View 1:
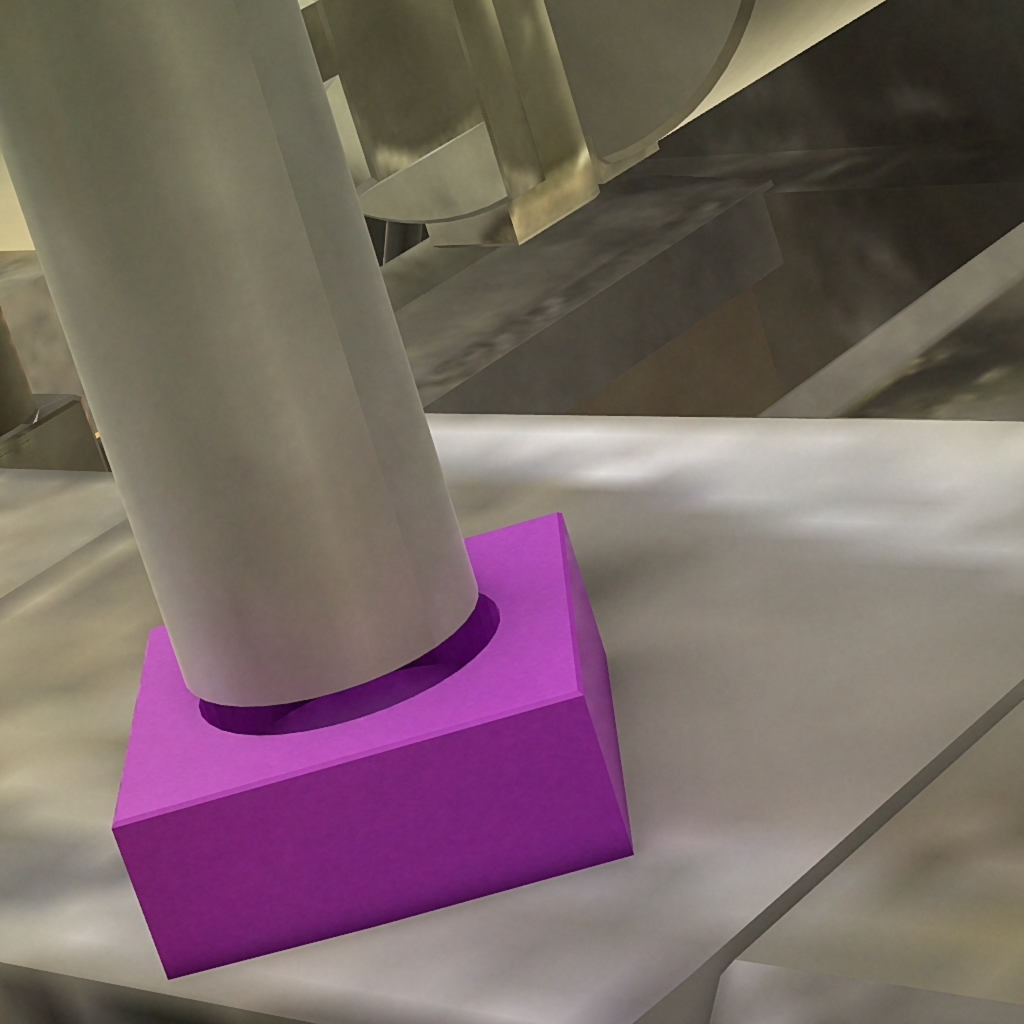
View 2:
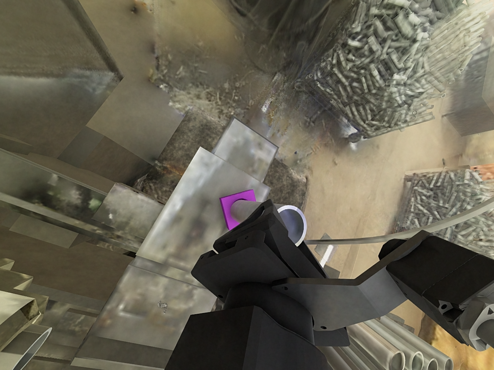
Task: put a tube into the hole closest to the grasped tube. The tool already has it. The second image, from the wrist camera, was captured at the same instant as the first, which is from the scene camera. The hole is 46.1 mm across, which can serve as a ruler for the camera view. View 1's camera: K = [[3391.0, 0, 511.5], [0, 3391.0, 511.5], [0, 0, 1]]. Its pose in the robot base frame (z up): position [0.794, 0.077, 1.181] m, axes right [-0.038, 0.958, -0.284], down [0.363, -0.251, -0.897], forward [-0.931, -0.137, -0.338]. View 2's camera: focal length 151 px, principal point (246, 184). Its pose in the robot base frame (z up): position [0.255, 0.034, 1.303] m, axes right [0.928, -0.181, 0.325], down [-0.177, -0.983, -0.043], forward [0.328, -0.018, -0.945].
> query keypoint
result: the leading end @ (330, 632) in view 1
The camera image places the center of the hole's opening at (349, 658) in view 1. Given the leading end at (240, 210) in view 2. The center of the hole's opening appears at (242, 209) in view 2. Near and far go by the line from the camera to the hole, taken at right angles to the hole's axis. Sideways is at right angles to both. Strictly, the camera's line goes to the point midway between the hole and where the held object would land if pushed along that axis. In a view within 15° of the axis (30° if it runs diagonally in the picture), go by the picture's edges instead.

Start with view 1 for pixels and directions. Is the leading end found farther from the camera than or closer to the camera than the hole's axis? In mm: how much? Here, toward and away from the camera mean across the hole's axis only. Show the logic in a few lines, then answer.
View 1: leading end at (330, 632), hole at (349, 658)
View 2: leading end at (240, 210), hole at (242, 209)
Let g be the gap along the axis, d the offset away from view 1's camera, and s the offset to the right in view 1
s ≈ -1.3 mm
In view 1 it looks 4.6 mm out along the axis: 0.93 g + 0.36 d = 4.6
In view 2 it looks -0.9 mm out along the axis: 0.31 g - 0.68 d - 0.67 s = -0.9
Solving: g = 3.3 mm, d = 4.1 mm
Final answer: 4.1 mm farther
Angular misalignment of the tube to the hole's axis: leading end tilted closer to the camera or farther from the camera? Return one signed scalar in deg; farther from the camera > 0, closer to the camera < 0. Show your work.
If it were straight, the tube would be seen about 69° from end-on
It's seen about 68° from end-on
Its back end leans 69 - 68 = 1° closer to the camera, so its leading end points farther from the camera
Final answer: 1
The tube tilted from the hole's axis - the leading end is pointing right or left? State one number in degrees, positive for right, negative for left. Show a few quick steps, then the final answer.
Leading end at (330, 632)
50 mm back along its center line: (229, 321)
If it were straight, that would be at (224, 321)
The difference has a component of 4.3 px right
At about 7.04 px/mm, that's 4.3 / 7.04 = 0.6 mm
Its back end leans asin(0.6 / 50) = 1° that way, so its leading end points left
Final answer: -1
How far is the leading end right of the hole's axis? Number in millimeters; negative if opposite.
-1.3
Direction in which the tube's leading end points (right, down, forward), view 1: [0.27, 0.90, 0.35]
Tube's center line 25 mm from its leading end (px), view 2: (244, 212)
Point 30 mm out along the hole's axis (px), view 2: (246, 211)
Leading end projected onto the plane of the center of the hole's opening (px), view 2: (240, 210)
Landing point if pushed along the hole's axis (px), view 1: (337, 651)
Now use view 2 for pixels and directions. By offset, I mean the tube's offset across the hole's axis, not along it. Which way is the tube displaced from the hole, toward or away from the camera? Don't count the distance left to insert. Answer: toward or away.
toward
